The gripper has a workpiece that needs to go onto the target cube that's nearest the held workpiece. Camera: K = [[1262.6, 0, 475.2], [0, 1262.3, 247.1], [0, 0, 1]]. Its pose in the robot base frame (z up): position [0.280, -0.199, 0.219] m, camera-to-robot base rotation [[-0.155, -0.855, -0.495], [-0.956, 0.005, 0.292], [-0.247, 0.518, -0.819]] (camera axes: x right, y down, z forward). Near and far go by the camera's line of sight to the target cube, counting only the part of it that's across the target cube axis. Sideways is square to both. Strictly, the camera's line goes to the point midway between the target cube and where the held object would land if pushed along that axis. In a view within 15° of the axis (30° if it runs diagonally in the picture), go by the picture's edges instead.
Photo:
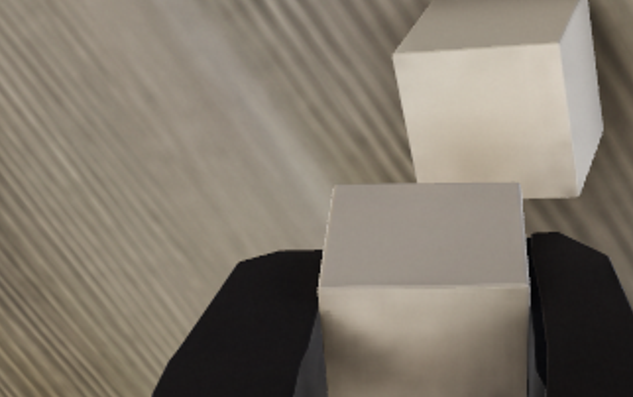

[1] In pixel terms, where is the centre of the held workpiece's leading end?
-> (429, 261)

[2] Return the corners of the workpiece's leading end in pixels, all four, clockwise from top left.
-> (332, 182), (521, 179), (518, 333), (345, 336)

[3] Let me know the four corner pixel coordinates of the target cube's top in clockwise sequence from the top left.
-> (388, 52), (560, 43), (580, 201), (419, 203)

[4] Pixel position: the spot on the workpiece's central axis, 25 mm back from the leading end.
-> (427, 359)

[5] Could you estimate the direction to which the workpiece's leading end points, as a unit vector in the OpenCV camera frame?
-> [-0.02, -0.56, 0.83]

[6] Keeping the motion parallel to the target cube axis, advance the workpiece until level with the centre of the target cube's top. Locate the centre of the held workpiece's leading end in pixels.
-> (476, 171)

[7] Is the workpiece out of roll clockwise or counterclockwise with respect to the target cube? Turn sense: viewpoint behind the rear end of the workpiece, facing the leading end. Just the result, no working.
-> clockwise

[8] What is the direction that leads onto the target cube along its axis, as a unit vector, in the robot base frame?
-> [0.00, 0.00, -1.00]

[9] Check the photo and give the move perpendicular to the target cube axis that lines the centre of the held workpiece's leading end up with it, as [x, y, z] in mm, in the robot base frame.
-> [8.7, -3.1, 0.0]

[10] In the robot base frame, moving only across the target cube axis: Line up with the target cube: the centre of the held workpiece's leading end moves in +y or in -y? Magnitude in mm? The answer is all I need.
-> -y, 3 mm

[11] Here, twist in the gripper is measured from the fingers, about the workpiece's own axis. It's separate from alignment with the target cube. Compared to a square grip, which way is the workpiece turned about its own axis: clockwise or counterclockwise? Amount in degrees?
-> 0 degrees

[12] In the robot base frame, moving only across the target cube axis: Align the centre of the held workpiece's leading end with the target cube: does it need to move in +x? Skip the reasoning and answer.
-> yes

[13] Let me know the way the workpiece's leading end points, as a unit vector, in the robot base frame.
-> [0.07, 0.26, -0.96]

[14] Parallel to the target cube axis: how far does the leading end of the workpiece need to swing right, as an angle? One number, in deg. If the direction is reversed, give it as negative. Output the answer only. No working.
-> 15

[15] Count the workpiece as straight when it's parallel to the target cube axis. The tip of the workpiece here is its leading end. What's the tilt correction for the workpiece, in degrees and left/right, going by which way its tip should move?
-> 15° right

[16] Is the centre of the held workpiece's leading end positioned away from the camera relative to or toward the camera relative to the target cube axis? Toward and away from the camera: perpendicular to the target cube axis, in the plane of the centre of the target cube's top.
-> away

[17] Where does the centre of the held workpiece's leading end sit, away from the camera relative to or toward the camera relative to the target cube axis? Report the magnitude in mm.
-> away, 9 mm

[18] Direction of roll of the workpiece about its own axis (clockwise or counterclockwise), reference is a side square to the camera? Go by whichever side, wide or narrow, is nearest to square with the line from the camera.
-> counterclockwise
